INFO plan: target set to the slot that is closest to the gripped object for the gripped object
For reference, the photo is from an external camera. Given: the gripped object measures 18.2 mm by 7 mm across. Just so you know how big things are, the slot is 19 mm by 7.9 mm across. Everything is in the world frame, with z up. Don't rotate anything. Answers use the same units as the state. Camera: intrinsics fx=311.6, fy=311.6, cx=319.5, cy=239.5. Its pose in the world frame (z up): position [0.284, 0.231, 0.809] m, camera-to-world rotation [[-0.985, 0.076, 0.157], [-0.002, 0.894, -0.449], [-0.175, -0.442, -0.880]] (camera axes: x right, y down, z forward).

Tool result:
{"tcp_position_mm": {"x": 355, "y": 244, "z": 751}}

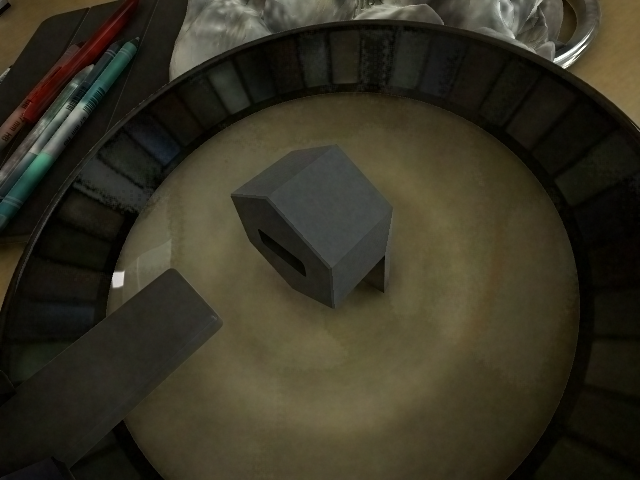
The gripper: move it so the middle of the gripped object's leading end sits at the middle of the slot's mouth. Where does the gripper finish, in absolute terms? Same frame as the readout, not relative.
{"x": 340, "y": 229, "z": 738}
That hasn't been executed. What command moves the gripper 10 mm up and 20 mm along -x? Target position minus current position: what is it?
{"x": -20, "y": 0, "z": 10}
